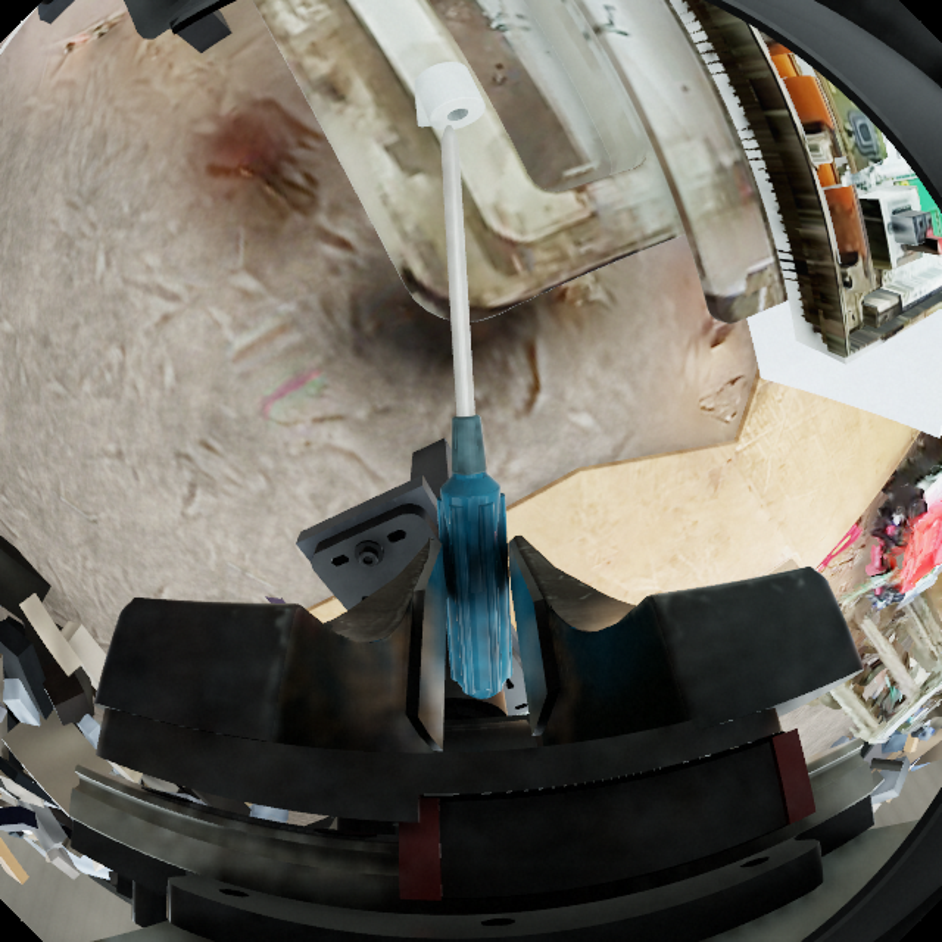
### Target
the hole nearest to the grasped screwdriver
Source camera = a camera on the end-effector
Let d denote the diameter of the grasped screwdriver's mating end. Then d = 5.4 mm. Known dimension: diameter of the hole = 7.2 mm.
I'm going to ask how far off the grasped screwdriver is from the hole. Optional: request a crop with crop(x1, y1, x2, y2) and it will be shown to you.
crop(390, 90, 540, 240)
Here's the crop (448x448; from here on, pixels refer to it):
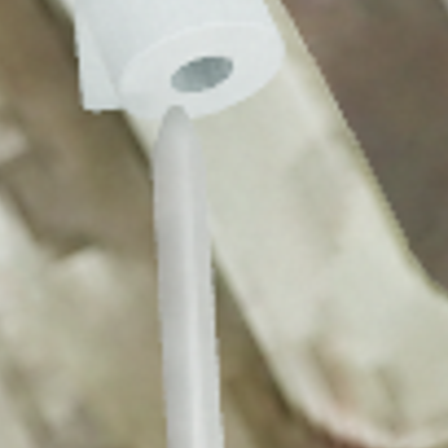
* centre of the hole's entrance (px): [202, 74]
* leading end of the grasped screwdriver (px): [175, 105]
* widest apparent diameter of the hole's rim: 67 px
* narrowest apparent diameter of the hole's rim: 32 px
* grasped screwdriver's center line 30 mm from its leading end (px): [188, 348]
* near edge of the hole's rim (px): [195, 59]
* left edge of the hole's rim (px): [170, 85]
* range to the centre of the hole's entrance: 15.5 cm
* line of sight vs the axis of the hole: 58 degrees
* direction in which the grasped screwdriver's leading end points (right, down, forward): [-0.05, -0.97, -0.25]
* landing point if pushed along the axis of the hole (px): [165, 84]
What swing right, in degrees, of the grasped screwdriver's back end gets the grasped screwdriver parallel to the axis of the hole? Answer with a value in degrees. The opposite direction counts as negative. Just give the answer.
15
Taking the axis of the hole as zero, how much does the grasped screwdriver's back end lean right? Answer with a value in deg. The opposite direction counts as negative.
-15
